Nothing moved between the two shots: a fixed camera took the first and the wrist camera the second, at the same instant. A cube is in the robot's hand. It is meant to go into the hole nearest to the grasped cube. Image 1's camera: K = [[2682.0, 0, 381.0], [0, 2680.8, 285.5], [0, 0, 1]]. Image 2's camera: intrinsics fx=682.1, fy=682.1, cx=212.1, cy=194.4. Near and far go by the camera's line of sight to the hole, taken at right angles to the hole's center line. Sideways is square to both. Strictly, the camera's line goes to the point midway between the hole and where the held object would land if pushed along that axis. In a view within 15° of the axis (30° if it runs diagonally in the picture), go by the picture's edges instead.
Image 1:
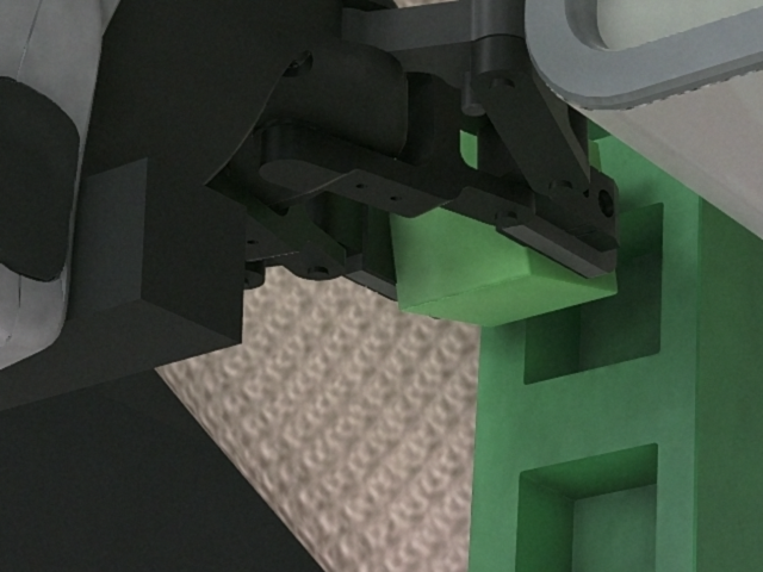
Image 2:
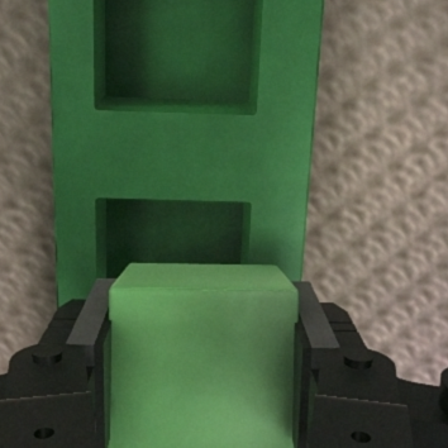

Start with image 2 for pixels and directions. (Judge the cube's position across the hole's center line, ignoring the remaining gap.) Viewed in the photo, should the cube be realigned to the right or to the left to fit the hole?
Left
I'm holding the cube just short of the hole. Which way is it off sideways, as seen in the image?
Right.
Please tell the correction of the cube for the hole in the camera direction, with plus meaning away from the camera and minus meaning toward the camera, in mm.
-13.1 mm
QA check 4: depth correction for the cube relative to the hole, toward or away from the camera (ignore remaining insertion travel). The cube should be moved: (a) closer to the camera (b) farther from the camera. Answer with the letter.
a
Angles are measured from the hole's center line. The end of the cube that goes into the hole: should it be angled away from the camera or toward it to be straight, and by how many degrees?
Toward the camera, 15°
